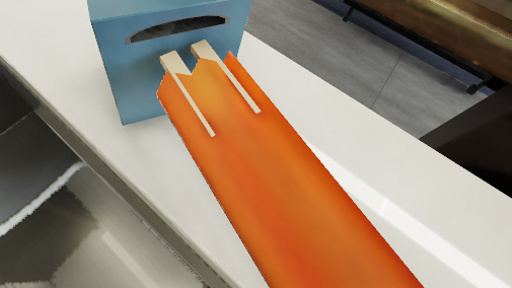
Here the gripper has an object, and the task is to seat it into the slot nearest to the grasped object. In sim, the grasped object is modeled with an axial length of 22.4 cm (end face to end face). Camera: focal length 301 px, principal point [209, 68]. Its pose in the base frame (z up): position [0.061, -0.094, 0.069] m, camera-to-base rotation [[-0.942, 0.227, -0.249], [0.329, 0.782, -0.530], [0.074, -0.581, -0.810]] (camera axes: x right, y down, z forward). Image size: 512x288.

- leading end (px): [182, 50]
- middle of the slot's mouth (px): [179, 26]
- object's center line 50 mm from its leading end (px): [294, 208]
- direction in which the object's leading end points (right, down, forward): [-0.53, -0.71, 0.47]
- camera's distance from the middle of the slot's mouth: 8.3 cm
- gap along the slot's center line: 1 mm
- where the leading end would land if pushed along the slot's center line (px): [181, 46]
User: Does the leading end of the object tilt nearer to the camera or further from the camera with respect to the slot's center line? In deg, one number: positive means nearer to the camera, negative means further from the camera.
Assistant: +3
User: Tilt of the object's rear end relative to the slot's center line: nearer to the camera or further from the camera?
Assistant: further
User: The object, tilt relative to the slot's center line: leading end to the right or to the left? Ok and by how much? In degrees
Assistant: left, 12 degrees
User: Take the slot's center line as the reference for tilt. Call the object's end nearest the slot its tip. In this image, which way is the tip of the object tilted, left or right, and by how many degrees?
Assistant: Left, 12 degrees
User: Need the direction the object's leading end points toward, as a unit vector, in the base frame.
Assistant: [0.22, -0.98, -0.01]
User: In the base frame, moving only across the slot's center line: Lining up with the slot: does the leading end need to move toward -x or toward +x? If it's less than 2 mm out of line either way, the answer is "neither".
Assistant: neither
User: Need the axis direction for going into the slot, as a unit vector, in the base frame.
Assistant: [0.00, -1.00, 0.00]
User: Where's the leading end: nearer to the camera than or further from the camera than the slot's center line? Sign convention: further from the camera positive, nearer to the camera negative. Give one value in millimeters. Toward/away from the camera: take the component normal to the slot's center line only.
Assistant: +9
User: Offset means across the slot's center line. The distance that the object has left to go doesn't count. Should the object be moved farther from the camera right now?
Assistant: No
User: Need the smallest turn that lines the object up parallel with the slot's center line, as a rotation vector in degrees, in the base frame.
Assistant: [0, 0, -12]
